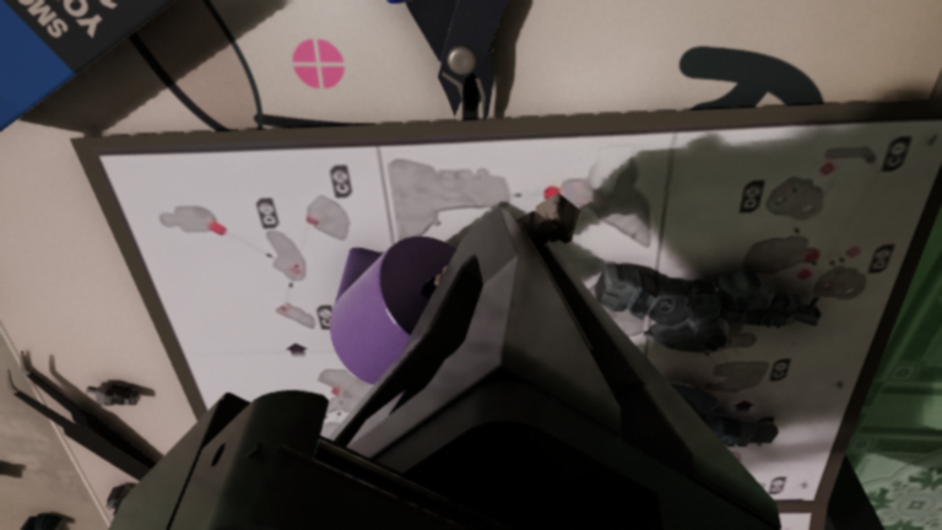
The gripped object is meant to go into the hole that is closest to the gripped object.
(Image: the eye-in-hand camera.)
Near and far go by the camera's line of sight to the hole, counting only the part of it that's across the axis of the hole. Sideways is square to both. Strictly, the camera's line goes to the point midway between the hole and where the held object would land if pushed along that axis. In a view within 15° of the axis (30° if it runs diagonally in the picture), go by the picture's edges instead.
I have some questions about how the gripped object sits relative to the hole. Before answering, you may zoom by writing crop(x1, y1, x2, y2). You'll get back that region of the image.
crop(380, 220, 510, 350)
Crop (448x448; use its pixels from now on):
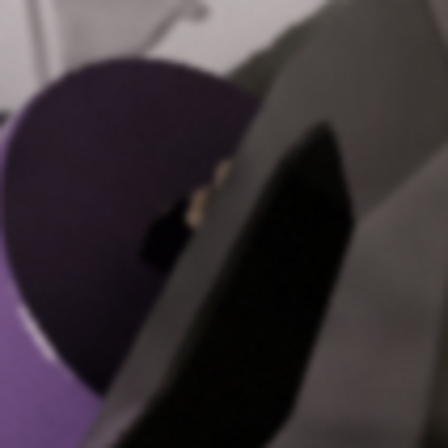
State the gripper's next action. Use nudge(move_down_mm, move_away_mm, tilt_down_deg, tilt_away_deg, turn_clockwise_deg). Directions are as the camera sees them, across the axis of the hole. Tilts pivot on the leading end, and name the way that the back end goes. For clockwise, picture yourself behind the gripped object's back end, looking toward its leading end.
nudge(0.2, -3.0, -6, 0, 0)
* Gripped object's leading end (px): [229, 211]
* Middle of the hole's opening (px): [191, 245]
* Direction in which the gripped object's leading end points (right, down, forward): [-0.60, 0.35, 0.73]
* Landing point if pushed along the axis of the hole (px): [213, 224]
